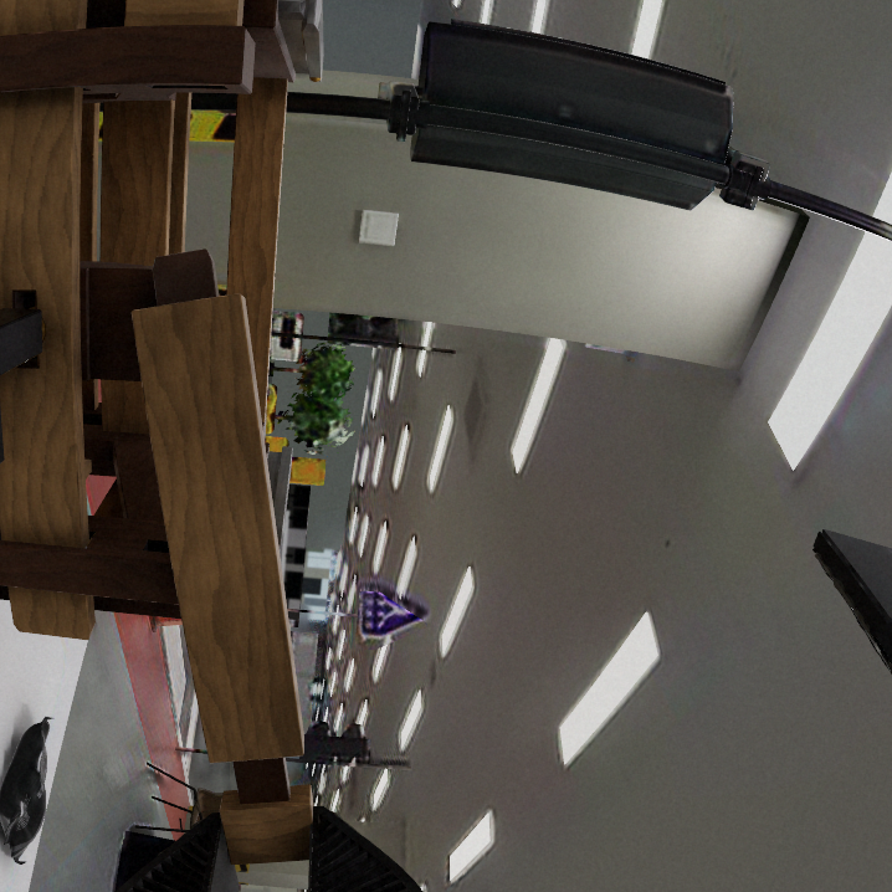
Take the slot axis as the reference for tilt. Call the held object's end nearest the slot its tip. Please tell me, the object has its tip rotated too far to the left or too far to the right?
Too far to the left.
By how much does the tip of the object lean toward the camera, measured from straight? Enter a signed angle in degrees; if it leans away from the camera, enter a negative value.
-15.5°
